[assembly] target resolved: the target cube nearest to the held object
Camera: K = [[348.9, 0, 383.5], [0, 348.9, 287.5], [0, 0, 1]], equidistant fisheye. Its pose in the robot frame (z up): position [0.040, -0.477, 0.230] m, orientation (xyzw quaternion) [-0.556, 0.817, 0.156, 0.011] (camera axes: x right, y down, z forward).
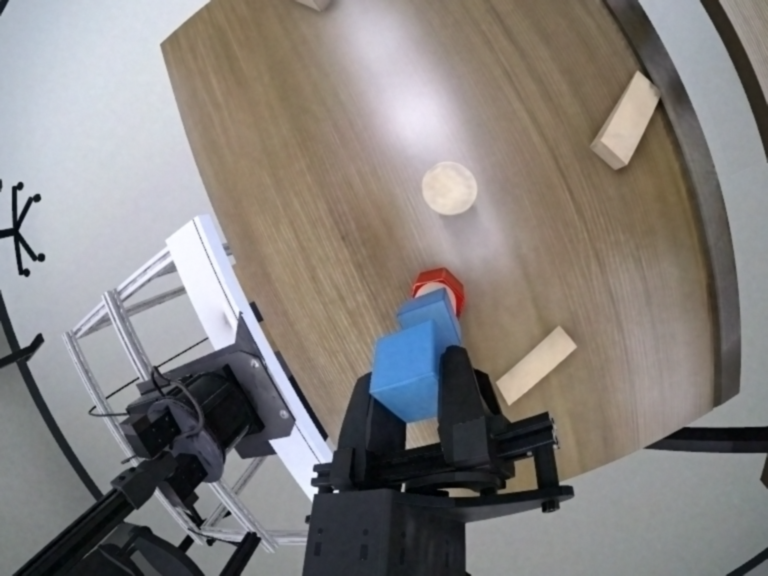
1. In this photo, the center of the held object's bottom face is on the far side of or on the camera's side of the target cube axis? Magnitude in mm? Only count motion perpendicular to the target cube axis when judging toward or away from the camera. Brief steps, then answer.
Leading end at (420, 348), target cube at (429, 330)
Gap along the axis ≈ 33.4 mm
Pushed straight on, it lands at (426, 323)
Its miss has a component of 6.6 px towards the camera
Scale that way ≈ 1.71 px/mm
Offset = 6.6 / 1.71 = 3.9 mm
Answer: Camera's side, 3.9 mm
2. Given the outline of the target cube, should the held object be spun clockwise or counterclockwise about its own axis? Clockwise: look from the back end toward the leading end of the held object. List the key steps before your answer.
Across its leading end, its midline runs from (392, 357) to (450, 337)
Matched to the target cube, that would run from (391, 355) to (451, 340)
So it's rolled about 7° counterclockwise
Answer: Clockwise
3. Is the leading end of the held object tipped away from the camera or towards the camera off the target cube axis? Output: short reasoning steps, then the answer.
Leading end at (420, 348)
20 mm back along its center line: (419, 384)
If it were straight, that would be at (415, 368)
The difference has a component of 18.0 px away from the camera
At about 2.12 px/mm, that's 18.0 / 2.12 = 8.5 mm
Its back end leans asin(8.5 / 20) = 25° that way, so its leading end points towards the camera
Answer: Towards
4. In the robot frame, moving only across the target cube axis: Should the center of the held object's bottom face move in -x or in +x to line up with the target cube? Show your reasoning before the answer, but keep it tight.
Move right ≈ 2.3 mm, along [-0.53, -0.85, 0.00]
Move away from the camera ≈ 3.9 mm, along [-0.85, 0.53, 0.00]
x: 2.3 × -0.53 + 3.9 × -0.85 = -4.5 mm
Answer: -x
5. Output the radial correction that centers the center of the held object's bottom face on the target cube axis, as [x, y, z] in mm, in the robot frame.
[-4.5, 0.0, 0.0]
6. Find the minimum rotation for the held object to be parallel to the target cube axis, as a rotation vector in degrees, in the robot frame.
[5, 26, 0]
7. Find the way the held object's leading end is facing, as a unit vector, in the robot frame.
[0.44, -0.09, -0.89]
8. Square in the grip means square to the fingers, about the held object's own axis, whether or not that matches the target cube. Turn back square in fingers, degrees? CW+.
-3°
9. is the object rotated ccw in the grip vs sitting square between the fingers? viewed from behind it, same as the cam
no
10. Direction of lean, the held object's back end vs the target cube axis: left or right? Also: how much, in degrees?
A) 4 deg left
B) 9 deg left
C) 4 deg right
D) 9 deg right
D
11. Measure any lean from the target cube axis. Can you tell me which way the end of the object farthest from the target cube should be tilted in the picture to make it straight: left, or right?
Left
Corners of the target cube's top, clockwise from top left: (395, 315), (444, 298), (461, 345), (414, 360)
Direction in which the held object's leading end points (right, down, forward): [0.08, -0.65, 0.76]
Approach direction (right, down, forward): [0.19, -0.24, 0.95]
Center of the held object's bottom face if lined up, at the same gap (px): (423, 356)
